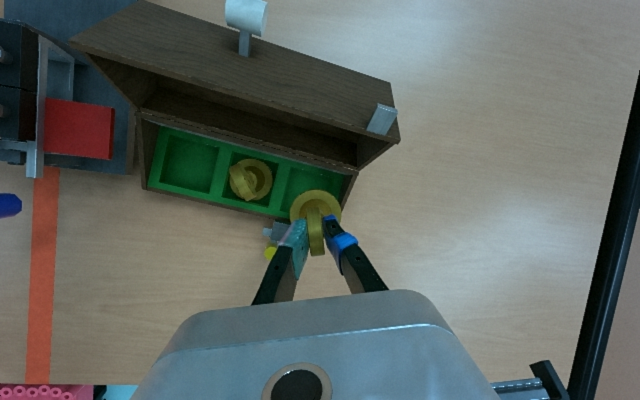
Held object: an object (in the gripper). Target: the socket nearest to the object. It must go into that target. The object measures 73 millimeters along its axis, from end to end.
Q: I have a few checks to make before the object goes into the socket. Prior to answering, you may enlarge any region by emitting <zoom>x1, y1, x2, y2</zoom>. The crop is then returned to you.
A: <zoom>210, 130, 360, 280</zoom>
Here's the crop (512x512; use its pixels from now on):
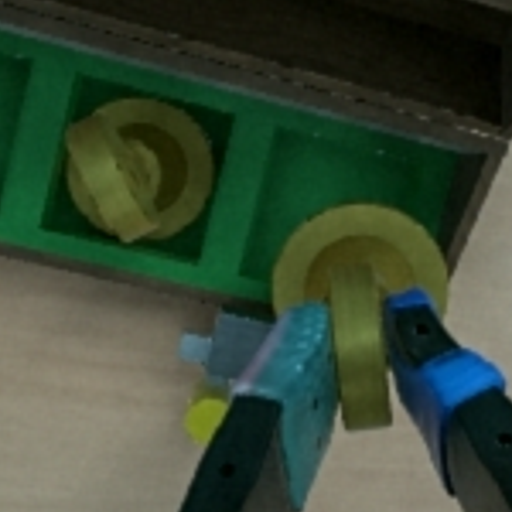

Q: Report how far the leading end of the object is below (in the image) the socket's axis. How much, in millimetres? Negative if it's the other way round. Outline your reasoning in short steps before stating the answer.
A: Leading end at (360, 286), socket at (332, 219)
Gap along the axis ≈ 45.2 mm
Pushed straight in, it lands at (340, 261)
Its miss has a component of 42.2 px toward the bottom of the picture
Scale that way ≈ 3.56 px/mm
Offset = 42.2 / 3.56 = 11.9 mm
Answer: 11.9

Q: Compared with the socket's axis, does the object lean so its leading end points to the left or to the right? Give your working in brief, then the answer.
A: Leading end at (360, 286)
50 mm back along its center line: (360, 334)
If it were straight, that would be at (394, 330)
The difference has a component of 33.9 px to the left
At about 5.55 px/mm, that's 33.9 / 5.55 = 6.1 mm
Its tail end leans asin(6.1 / 50) = 7° that way, so its leading end points to the right
Answer: Right
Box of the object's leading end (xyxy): [274, 200, 446, 370]
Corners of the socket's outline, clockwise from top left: (274, 122), (426, 163), (386, 311), (236, 276)
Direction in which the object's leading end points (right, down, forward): [-0.02, -0.12, 0.99]
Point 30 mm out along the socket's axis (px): (343, 229)
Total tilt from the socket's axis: 7 degrees
